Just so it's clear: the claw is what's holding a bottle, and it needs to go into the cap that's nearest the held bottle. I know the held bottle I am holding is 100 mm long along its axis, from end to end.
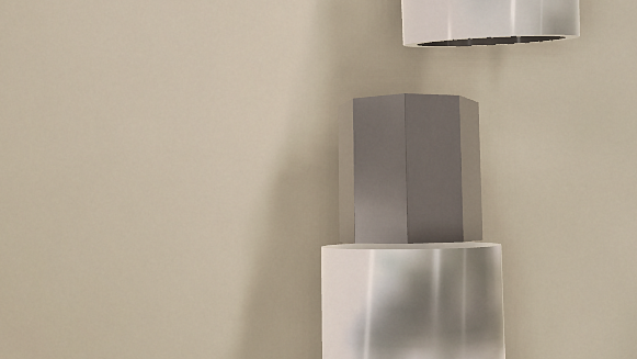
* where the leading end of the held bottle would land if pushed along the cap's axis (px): (405, 44)
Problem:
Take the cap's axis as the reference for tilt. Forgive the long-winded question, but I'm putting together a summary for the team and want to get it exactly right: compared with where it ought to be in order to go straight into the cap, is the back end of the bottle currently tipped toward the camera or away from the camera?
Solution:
Toward
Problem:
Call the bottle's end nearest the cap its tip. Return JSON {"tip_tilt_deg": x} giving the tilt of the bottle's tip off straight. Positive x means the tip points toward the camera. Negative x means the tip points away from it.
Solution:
{"tip_tilt_deg": -10}
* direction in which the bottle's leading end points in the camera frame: [-0.02, -0.99, 0.11]
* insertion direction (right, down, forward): [-0.04, -1.00, -0.07]
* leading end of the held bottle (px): (407, 104)
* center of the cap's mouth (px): (490, 41)
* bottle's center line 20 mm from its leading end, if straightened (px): (413, 243)
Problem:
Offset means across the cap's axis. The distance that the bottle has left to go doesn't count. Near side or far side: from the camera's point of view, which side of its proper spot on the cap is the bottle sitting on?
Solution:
Near side
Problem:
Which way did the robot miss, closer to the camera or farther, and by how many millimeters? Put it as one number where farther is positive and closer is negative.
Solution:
-3 mm
